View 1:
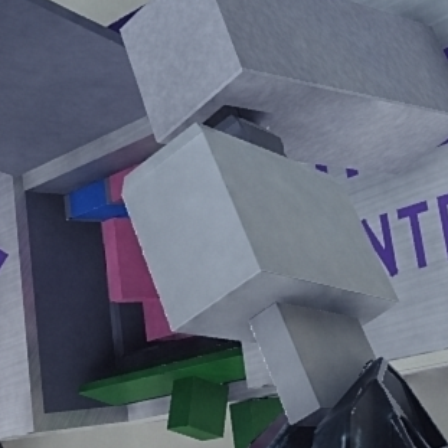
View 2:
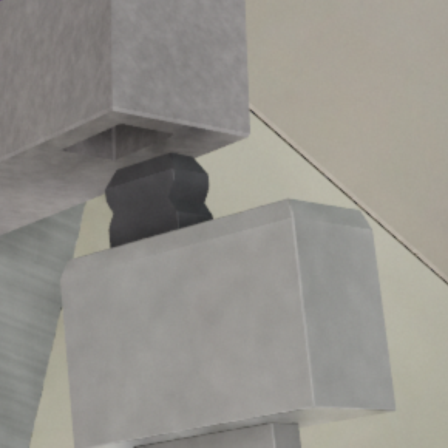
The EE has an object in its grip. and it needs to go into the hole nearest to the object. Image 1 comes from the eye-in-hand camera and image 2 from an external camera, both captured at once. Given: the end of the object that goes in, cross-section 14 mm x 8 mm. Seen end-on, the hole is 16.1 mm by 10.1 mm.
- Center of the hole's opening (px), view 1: [237, 124]
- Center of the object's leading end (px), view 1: [238, 128]
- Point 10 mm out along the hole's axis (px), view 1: [253, 168]
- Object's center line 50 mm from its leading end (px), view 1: [345, 369]
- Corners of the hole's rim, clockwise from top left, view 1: [190, 133], [224, 104], [282, 115], [249, 141]
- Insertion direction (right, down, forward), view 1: [-0.33, -0.84, 0.42]
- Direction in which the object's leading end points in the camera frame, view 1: [-0.38, -0.80, 0.47]
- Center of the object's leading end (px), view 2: [154, 162]
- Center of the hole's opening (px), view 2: [117, 142]
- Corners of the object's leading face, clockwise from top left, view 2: [108, 169], [170, 149], [200, 155], [138, 174]
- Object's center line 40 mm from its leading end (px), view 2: [181, 433]
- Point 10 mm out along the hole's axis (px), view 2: [118, 207]
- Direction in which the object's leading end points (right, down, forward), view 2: [-0.08, -0.96, 0.27]
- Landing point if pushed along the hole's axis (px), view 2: [153, 138]
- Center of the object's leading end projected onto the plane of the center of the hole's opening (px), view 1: [232, 111]
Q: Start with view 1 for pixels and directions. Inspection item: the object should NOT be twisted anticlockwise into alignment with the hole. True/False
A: False
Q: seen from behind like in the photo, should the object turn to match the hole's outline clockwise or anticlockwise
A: anticlockwise
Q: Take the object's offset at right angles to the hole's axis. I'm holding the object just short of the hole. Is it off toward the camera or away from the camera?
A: It's off toward the camera.
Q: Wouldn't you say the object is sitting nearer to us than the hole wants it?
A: Yes
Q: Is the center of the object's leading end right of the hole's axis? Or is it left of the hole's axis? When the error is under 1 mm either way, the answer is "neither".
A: neither
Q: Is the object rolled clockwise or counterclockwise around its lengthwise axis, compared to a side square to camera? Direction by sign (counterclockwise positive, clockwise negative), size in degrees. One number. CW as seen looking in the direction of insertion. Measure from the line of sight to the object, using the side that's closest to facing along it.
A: 25
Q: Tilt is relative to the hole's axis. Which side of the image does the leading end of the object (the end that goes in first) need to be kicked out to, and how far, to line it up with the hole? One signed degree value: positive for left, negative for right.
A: -3°
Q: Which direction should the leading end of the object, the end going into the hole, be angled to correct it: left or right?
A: right
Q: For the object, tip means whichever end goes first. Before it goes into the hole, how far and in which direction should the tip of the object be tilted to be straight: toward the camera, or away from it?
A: 3° toward the camera
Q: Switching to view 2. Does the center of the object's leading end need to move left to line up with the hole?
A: Yes
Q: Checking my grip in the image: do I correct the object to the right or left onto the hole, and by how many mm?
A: Left, 5.4 mm
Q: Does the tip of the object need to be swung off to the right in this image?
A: Yes.
